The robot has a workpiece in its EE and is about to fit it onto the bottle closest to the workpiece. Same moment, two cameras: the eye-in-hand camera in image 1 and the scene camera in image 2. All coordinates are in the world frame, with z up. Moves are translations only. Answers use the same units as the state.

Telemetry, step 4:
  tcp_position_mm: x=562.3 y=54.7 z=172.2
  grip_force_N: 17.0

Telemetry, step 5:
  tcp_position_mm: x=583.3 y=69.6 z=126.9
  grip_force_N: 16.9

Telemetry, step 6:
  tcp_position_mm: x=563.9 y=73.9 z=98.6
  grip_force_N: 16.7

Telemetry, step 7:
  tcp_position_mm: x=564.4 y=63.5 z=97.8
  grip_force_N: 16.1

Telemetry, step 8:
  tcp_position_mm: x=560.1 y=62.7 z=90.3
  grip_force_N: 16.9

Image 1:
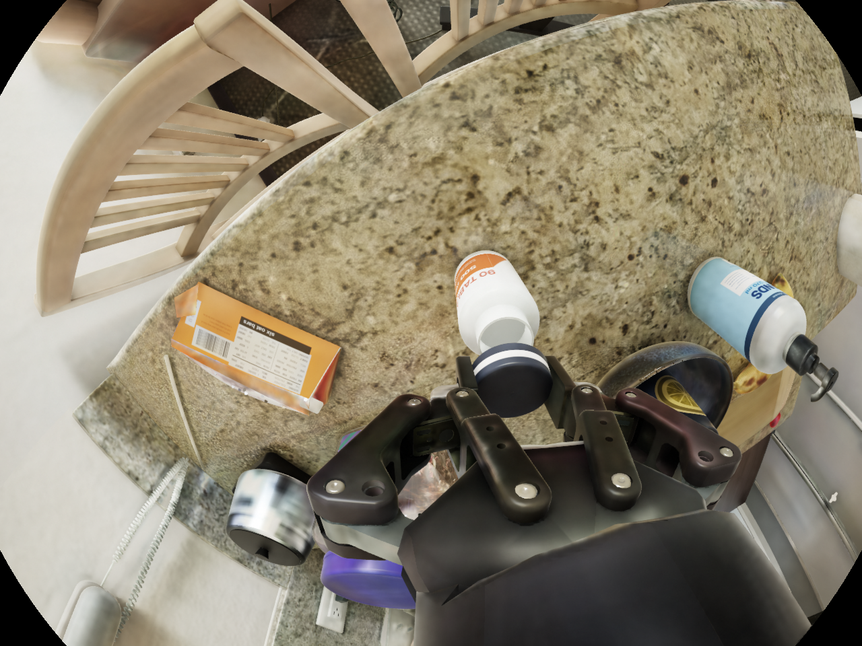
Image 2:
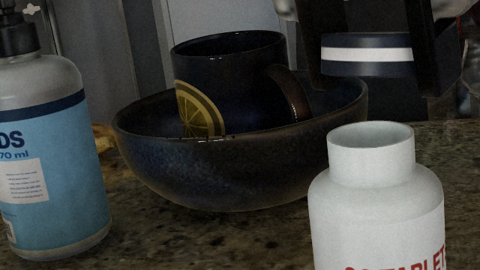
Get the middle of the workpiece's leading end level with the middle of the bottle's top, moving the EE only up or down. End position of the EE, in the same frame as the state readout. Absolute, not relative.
x=560.1 y=62.7 z=68.4
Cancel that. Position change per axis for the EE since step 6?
x=-3.8 y=-11.2 z=-8.3
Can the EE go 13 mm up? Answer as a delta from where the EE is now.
x=0.0 y=0.0 z=13.0
